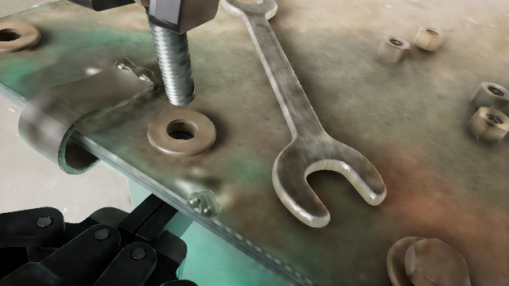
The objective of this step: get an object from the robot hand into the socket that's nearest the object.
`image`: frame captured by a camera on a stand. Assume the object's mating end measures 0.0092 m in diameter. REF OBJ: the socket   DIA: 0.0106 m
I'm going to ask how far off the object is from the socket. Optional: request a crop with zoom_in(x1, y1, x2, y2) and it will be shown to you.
zoom_in(100, 0, 280, 180)
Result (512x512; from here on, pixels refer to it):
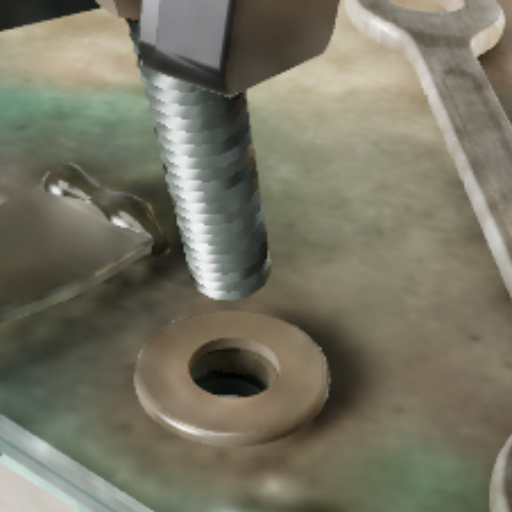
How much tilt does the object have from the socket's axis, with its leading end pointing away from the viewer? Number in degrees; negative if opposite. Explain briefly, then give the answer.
If it were straight, the object would be seen about 53° from end-on
It's seen about 39° from end-on
Its back end leans 53 - 39 = 14° toward the viewer, so its leading end points away from the viewer
So: 14
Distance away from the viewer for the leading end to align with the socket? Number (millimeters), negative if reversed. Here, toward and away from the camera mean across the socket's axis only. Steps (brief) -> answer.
Leading end at [231, 273], socket at [234, 367]
Gap along the axis ≈ 14.5 mm
Pushed straight in, it lands at [230, 365]
Its miss has a component of 1.5 px away from the viewer
Scale that way ≈ 5.38 px/mm
Offset = 1.5 / 5.38 = 0.3 mm
So: -0.3
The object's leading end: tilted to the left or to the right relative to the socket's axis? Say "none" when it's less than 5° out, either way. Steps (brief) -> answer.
Leading end at [231, 273]
20 mm back along its center line: [206, 145]
If it were straight, that would be at [235, 115]
The difference has a component of 27.4 px to the left
At about 10.3 px/mm, that's 27.4 / 10.3 = 2.7 mm
Its back end leans asin(2.7 / 20) = 8° that way, so its leading end points to the right
So: Right
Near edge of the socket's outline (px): [233, 398]
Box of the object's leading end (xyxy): [192, 242, 271, 304]
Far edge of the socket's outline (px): [234, 338]
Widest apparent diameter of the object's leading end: 81 px
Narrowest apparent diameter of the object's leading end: 61 px
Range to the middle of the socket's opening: 12.8 cm
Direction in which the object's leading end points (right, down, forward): [-0.05, 0.51, 0.86]
